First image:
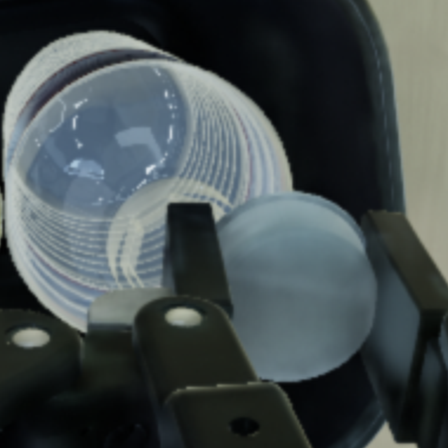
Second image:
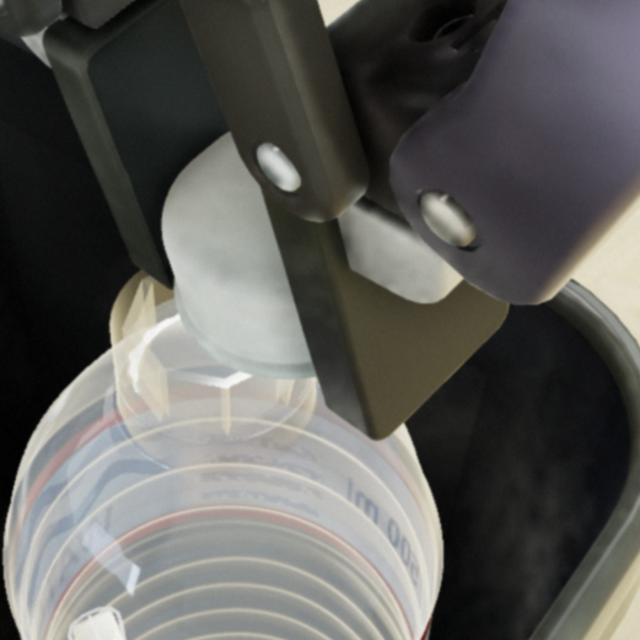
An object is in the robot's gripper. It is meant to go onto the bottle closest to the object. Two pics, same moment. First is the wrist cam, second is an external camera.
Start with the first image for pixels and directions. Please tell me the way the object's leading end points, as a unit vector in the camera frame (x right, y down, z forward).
[0.00, -0.39, 0.92]
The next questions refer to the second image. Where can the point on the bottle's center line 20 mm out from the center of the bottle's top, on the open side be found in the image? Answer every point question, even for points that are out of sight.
x=208, y=198
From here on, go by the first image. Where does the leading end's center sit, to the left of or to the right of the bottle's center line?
right
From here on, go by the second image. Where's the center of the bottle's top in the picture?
x=213, y=317
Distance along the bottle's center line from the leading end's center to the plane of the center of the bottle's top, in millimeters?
16 mm
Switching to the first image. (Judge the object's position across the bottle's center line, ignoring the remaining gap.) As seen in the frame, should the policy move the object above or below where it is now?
Below
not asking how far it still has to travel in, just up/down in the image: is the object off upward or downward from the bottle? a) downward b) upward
b
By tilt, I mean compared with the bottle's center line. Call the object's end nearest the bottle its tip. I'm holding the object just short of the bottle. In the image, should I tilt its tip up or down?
Down
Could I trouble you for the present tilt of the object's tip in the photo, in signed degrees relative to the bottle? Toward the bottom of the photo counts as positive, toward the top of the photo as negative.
-10°
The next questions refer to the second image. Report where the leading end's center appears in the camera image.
x=305, y=272
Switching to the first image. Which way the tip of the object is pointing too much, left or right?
It points too much to the right.
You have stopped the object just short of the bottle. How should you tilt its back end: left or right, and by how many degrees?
Right, 6°
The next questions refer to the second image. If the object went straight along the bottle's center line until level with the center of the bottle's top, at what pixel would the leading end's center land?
x=302, y=365
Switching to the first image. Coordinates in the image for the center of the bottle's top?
x=187, y=264
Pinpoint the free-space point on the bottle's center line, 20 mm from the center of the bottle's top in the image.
x=209, y=298
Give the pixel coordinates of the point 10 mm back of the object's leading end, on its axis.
x=292, y=303
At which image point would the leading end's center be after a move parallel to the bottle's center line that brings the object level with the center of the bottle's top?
x=260, y=249
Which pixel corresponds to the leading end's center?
x=283, y=274
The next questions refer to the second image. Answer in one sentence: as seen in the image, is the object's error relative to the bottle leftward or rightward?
Its error is rightward.
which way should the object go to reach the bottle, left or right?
left
